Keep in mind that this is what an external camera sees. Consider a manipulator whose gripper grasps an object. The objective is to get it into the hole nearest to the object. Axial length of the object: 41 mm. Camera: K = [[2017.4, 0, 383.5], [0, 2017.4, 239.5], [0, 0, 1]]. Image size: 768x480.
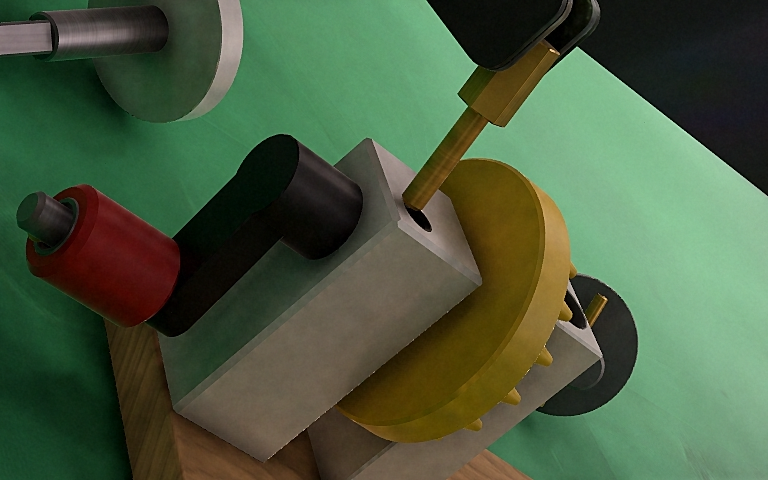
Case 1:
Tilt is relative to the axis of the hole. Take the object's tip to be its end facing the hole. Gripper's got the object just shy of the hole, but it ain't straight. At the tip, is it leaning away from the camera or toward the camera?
Toward
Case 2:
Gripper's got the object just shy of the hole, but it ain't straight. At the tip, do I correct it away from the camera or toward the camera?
Away
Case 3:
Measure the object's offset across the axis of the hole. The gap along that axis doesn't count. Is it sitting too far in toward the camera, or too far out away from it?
Too far in toward the camera
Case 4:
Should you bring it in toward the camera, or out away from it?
Out away from it
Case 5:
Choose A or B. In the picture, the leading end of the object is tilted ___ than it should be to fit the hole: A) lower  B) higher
A
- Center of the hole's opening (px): (418, 216)
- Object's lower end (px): (409, 205)
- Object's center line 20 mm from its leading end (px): (471, 123)
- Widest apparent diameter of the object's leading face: 26 px
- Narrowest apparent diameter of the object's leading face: 5 px
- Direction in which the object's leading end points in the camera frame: [-0.59, 0.78, 0.21]
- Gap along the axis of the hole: 0.9 mm
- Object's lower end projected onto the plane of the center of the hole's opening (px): (406, 208)
